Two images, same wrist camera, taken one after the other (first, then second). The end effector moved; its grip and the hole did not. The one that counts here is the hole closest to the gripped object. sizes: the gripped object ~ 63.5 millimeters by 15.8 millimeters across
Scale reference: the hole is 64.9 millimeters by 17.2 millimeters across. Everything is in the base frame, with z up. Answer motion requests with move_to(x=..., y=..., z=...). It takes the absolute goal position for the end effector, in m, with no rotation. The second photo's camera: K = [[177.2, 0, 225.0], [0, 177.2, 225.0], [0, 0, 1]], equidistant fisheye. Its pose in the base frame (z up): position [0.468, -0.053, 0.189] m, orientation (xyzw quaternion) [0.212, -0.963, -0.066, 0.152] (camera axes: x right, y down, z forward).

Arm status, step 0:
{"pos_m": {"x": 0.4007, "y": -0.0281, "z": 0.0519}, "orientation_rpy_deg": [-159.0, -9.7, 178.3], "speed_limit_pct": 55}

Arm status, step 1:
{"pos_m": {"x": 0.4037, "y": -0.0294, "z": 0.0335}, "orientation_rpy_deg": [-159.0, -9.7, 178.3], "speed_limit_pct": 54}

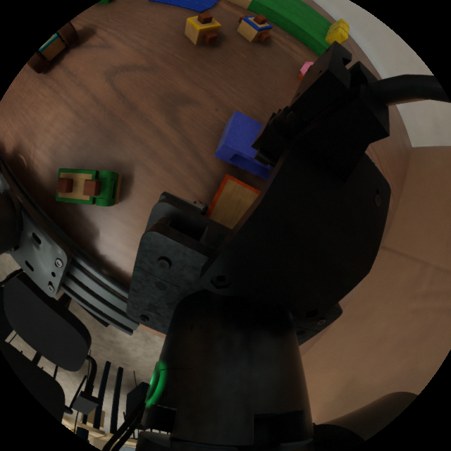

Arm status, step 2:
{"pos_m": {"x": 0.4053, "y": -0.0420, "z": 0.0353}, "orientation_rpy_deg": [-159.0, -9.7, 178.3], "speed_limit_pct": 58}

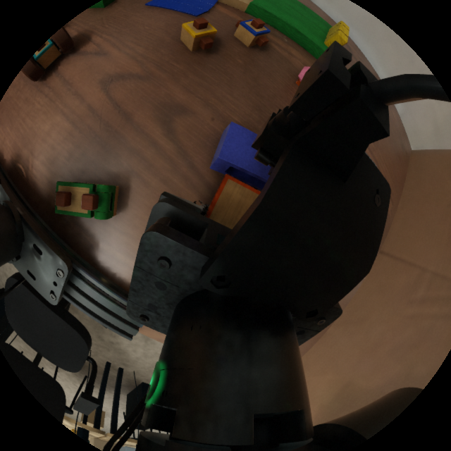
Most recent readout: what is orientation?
[-159.0, -9.7, 178.3]

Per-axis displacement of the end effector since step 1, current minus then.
{"x": 0.0016, "y": -0.0126, "z": 0.0018}
